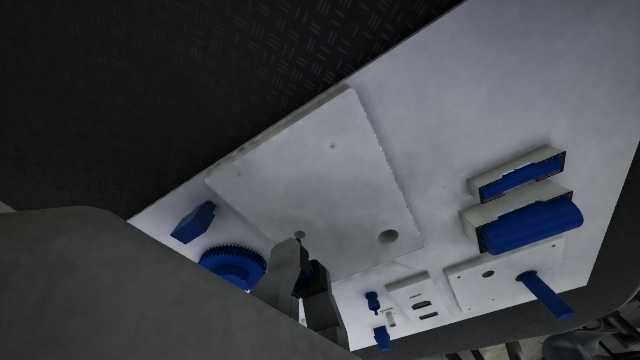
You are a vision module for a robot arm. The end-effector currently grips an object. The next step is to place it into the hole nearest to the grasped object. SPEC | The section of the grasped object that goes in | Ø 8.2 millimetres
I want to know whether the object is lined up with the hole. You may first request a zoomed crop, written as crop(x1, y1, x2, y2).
crop(240, 210, 340, 310)
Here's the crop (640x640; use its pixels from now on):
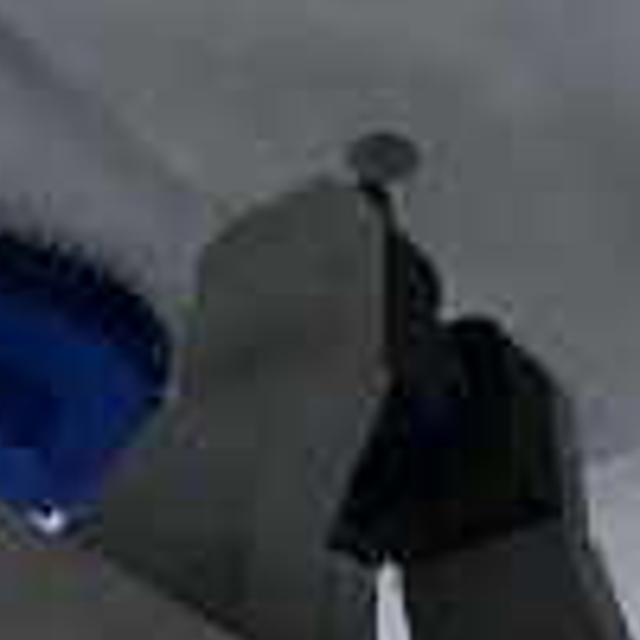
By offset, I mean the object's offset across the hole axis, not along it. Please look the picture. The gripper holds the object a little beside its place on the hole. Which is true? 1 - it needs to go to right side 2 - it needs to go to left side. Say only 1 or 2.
1
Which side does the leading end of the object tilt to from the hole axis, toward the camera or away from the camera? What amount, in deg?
Hard to tell from this view: somewhere between 3° toward and 27° away. I'd look again from closer, or from another side.
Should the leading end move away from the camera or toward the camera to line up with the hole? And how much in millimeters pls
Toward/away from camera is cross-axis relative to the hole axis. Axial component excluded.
5.7 mm away
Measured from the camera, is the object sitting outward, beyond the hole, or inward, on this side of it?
Inward
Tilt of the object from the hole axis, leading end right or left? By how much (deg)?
Can't tell exactly from this view: probably between 38° left and 8° left. A closer look or another angle would help.
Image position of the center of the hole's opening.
[380, 159]
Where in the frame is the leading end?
[352, 209]
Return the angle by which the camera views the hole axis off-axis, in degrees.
48
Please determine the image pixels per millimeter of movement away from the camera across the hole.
5.6
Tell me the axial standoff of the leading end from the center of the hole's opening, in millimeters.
12.3
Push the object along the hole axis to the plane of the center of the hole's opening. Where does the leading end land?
[357, 126]
